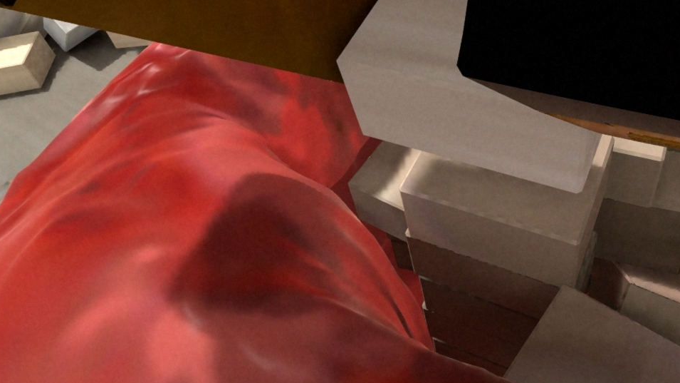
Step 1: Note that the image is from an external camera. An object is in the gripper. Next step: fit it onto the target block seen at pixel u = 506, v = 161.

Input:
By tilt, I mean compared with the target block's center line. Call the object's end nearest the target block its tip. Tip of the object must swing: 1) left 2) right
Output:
1
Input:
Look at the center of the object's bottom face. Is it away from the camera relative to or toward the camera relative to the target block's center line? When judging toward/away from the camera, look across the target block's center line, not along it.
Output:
toward
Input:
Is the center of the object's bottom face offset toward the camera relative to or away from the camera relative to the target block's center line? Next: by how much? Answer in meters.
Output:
toward, 0.0073 m
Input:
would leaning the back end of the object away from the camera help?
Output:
yes
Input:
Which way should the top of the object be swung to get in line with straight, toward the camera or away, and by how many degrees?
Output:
Away from the camera, 4°
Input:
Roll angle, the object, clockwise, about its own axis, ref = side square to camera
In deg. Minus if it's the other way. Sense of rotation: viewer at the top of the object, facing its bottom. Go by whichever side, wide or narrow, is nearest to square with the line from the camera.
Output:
24
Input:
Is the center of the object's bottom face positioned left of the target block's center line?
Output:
yes
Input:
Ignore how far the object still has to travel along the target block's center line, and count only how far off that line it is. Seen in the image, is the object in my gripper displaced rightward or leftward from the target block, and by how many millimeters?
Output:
Leftward, 2.1 mm
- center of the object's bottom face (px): [493, 99]
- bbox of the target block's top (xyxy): [396, 96, 617, 245]
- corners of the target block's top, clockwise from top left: [448, 96], [617, 134], [580, 245], [396, 189]
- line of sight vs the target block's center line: 39°
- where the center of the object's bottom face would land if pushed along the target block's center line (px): [496, 191]
